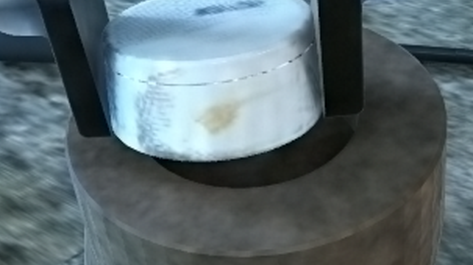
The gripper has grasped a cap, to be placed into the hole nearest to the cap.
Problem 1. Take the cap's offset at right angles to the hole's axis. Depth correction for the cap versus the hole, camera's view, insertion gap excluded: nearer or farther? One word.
farther

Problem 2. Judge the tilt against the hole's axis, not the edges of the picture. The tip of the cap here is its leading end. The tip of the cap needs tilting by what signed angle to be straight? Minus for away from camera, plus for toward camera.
-13°

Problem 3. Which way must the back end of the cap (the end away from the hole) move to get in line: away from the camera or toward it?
Toward it

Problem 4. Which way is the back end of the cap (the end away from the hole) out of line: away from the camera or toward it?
Away from the camera

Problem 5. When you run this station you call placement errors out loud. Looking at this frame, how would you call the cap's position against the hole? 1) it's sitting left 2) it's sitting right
1
